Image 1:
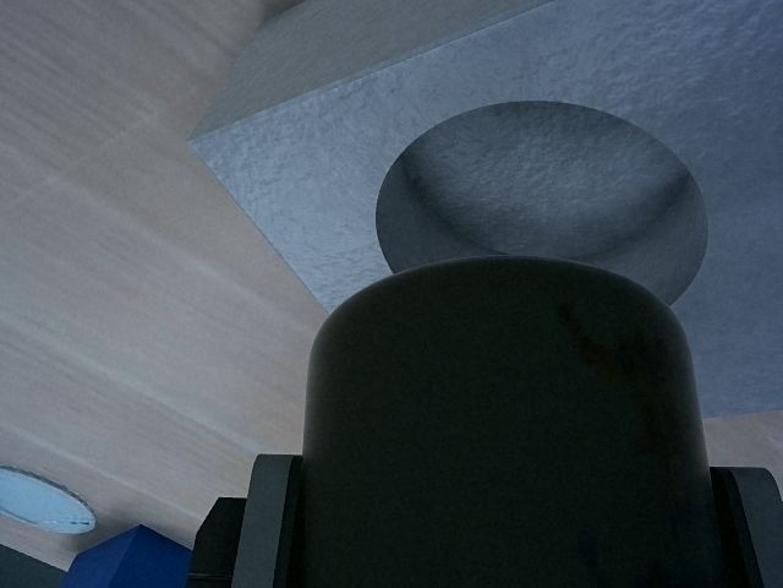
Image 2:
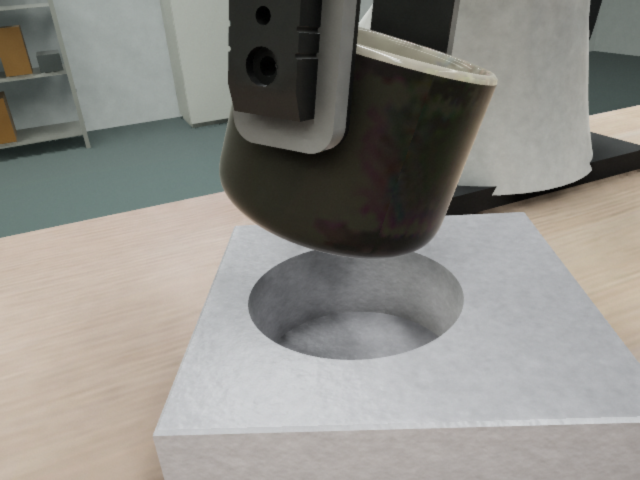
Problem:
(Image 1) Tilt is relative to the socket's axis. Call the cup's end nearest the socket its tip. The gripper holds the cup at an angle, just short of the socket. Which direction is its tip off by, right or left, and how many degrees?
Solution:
Left, 9 degrees
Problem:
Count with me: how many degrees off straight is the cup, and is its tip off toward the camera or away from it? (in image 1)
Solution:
16 degrees, toward the camera.
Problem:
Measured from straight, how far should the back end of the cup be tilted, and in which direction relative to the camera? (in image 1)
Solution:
16°, toward the camera
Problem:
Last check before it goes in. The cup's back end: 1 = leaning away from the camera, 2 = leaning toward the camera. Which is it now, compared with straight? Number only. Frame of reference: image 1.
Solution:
1
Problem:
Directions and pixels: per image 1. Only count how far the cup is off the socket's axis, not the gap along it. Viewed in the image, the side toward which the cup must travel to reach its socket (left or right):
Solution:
Right
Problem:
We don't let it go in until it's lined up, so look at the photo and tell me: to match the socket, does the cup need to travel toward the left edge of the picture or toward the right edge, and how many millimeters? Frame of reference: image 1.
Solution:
Toward the right edge, 5.1 mm
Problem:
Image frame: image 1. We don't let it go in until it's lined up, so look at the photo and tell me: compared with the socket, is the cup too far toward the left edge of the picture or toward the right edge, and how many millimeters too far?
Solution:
Toward the left edge, 5.1 mm
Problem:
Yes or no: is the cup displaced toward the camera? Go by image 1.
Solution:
Yes
